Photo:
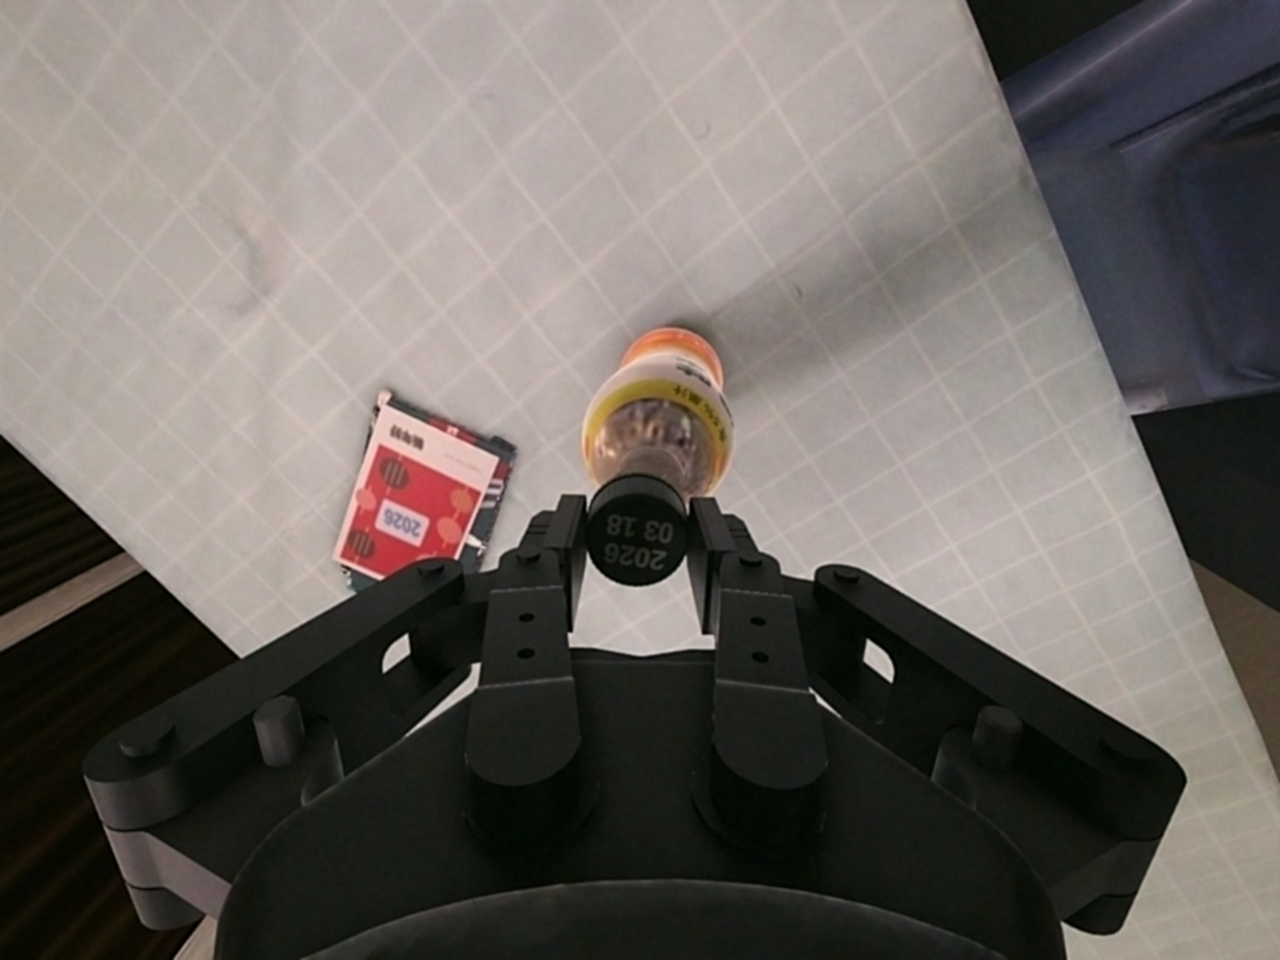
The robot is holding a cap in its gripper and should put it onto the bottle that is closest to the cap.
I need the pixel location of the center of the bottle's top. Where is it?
x=646, y=496
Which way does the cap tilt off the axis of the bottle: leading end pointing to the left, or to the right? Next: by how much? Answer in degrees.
5° left
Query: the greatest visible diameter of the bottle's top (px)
73
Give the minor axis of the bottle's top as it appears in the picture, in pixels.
66
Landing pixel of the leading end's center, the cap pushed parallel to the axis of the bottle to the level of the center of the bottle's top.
x=643, y=490
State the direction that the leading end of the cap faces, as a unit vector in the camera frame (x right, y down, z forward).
[-0.01, -0.33, 0.94]
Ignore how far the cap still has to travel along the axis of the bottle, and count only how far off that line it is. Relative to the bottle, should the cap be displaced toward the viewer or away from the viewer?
Away from the viewer
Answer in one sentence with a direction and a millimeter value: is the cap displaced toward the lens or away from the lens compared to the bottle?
It is displaced 2 mm toward the lens.
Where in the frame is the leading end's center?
x=637, y=519
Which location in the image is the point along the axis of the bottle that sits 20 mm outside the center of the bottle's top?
x=640, y=522
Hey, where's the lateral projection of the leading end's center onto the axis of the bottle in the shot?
x=640, y=525
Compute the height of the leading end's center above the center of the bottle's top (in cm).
2.2
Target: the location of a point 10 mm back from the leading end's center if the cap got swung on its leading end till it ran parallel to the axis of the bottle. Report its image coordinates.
x=634, y=534
